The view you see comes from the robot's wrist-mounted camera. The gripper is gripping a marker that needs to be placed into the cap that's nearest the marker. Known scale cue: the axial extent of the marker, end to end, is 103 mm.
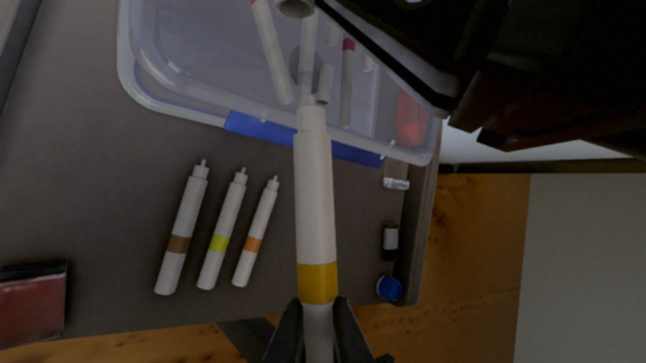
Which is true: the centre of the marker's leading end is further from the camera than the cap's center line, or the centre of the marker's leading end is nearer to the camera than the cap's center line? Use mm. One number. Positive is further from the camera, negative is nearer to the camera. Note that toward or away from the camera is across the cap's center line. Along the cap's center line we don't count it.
+4.3
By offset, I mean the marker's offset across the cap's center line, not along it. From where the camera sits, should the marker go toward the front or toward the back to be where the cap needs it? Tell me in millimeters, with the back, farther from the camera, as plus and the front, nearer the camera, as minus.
-4.3 mm
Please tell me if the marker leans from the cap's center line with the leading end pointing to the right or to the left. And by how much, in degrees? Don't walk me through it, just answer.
1° left
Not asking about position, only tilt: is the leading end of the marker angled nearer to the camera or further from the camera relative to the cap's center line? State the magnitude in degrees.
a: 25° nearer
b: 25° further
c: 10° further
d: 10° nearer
c
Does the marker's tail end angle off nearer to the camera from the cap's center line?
Yes
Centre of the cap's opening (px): [295, 9]
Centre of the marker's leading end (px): [310, 94]
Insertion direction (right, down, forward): [-0.01, -1.00, -0.05]
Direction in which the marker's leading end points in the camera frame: [-0.04, -0.99, 0.12]
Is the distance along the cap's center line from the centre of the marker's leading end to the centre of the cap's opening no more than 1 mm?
No
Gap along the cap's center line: 28.3 mm
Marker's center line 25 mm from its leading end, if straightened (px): [310, 162]
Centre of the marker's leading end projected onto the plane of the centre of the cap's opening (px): [309, 16]
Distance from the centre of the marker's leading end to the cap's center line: 6.8 mm
